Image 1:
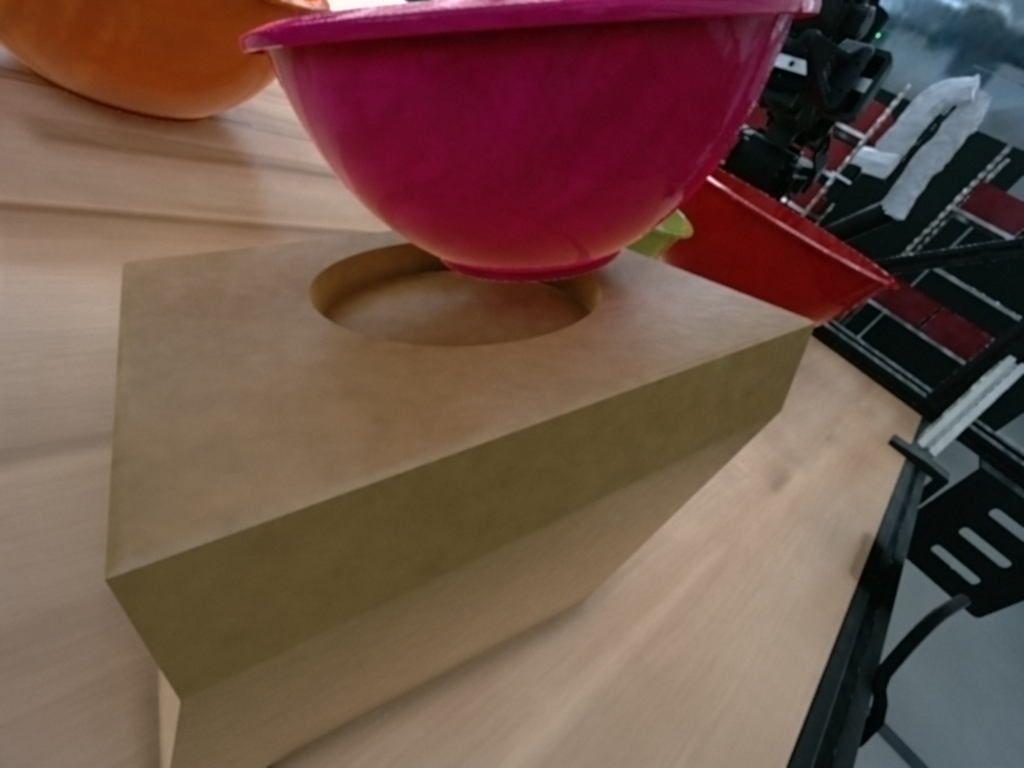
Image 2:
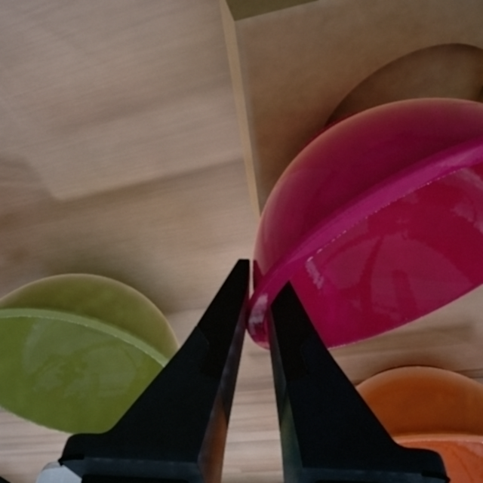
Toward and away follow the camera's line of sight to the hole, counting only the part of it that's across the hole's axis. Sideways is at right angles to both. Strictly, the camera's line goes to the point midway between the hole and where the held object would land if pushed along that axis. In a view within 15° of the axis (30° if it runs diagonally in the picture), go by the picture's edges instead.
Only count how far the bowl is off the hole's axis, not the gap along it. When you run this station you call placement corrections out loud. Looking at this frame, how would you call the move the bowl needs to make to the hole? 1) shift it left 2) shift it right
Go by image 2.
2
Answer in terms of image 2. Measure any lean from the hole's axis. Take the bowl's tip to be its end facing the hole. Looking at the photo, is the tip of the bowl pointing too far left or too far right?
It's pointing too far left.
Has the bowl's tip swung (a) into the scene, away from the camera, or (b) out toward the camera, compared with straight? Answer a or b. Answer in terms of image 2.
b
